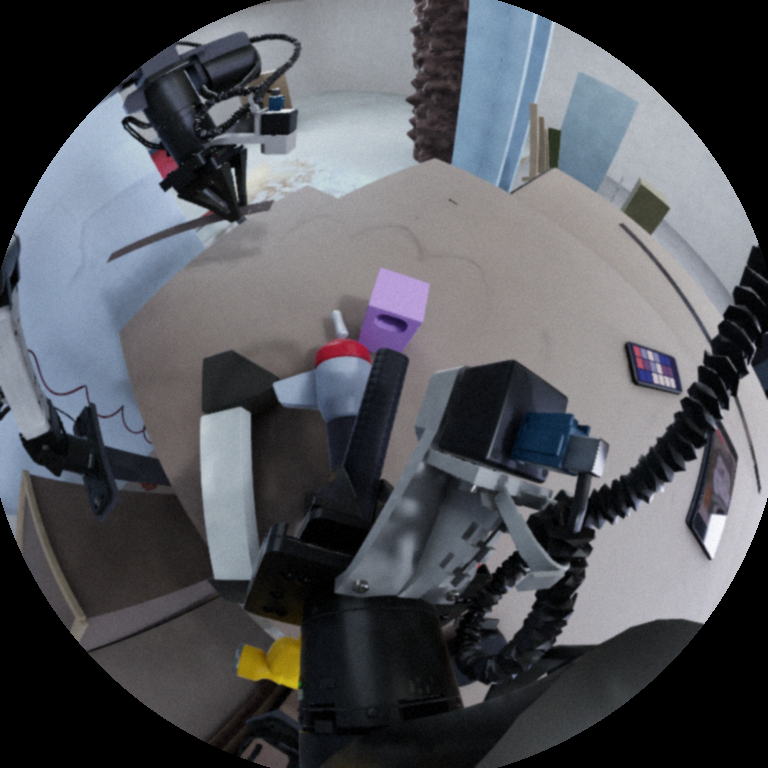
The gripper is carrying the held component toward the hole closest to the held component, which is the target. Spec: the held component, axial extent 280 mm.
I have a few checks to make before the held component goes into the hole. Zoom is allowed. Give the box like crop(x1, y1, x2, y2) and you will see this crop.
crop(280, 280, 490, 490)
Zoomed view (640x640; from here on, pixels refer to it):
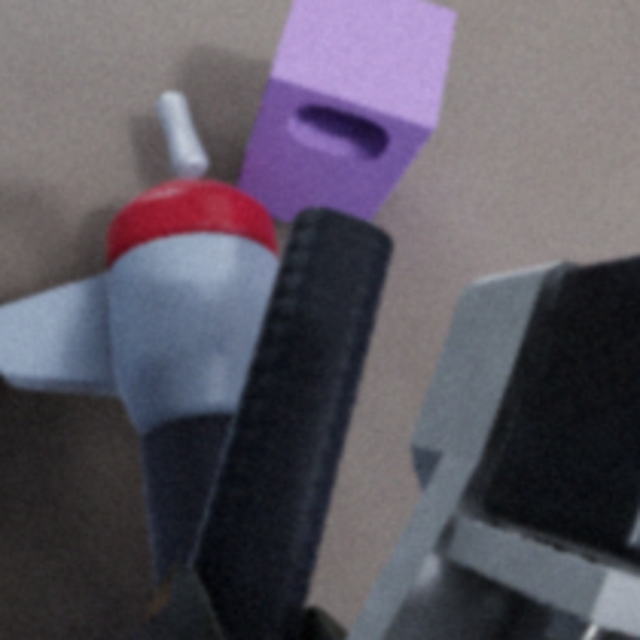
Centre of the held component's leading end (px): (342, 233)
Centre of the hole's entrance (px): (338, 133)
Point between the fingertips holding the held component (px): (240, 606)
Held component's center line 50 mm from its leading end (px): (300, 391)
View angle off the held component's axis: 54°
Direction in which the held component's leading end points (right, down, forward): [0.23, -0.84, 0.49]
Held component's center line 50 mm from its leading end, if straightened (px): (302, 403)
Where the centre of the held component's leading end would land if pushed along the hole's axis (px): (367, 125)

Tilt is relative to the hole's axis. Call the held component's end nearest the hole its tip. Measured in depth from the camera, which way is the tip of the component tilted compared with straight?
Away from the camera

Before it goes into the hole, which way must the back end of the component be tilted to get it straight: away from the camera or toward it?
The back end must be tilted 10° away from the camera.

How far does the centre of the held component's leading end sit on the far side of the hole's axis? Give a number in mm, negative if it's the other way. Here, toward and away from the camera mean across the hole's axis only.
-8.3

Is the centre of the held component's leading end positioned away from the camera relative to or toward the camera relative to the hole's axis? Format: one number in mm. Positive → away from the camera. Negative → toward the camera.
-8.3

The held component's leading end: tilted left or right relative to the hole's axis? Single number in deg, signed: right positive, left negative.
+2

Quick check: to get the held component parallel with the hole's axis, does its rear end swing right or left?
Right
